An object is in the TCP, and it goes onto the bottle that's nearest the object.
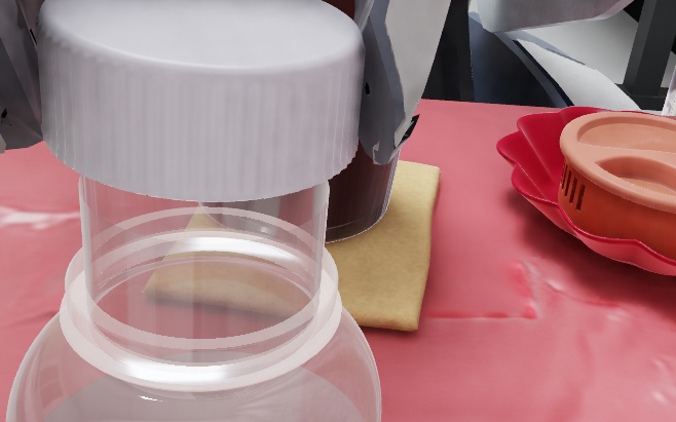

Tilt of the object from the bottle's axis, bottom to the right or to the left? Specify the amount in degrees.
0°

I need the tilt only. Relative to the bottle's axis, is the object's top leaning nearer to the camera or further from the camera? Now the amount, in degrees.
further, 1°

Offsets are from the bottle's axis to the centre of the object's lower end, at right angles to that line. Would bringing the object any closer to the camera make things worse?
Yes

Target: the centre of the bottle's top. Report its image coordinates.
[208, 269]

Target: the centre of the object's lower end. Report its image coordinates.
[209, 132]

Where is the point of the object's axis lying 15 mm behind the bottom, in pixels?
[210, 32]

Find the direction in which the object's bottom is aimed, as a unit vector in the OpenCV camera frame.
[-0.18, 0.86, 0.47]

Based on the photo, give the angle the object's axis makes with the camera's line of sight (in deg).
65°

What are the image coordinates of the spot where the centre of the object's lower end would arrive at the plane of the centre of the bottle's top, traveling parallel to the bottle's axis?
[206, 282]
